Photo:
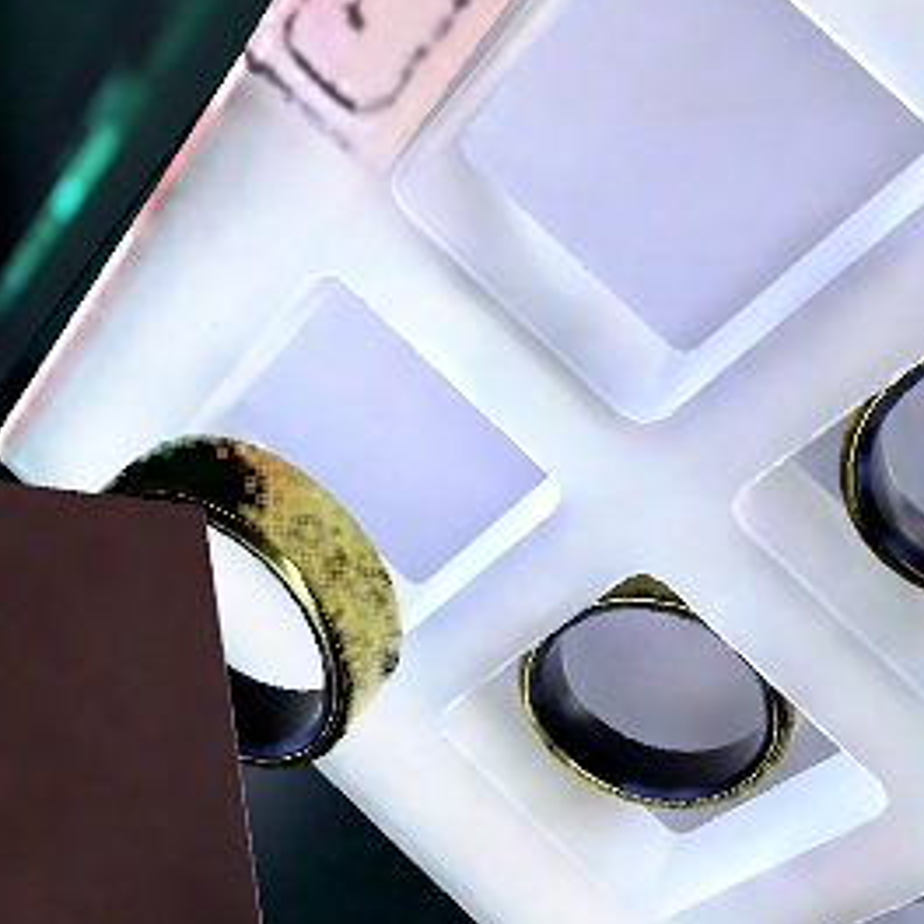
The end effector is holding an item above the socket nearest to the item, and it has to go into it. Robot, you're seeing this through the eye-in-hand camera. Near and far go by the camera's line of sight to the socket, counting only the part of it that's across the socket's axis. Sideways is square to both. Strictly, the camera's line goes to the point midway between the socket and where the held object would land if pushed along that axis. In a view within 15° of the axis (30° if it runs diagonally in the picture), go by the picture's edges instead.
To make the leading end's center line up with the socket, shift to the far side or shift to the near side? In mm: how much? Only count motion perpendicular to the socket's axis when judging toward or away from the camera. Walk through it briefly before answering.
Leading end at (255, 577), socket at (347, 477)
Gap along the axis ≈ 28.6 mm
Pushed straight in, it lands at (412, 413)
Its miss has a component of 90.6 px to the near side
Scale that way ≈ 9.87 px/mm
Offset = 90.6 / 9.87 = 9.2 mm
Answer: 9.2 mm to the far side
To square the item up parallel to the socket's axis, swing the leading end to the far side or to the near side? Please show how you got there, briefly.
If it were straight, the item would be seen about 41° from end-on
It's seen about 50° from end-on
Its back end leans 50 - 41 = 9° to the far side, so its leading end points to the near side
Answer: Far side
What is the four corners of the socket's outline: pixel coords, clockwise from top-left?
(323, 263), (567, 493), (368, 660), (163, 463)
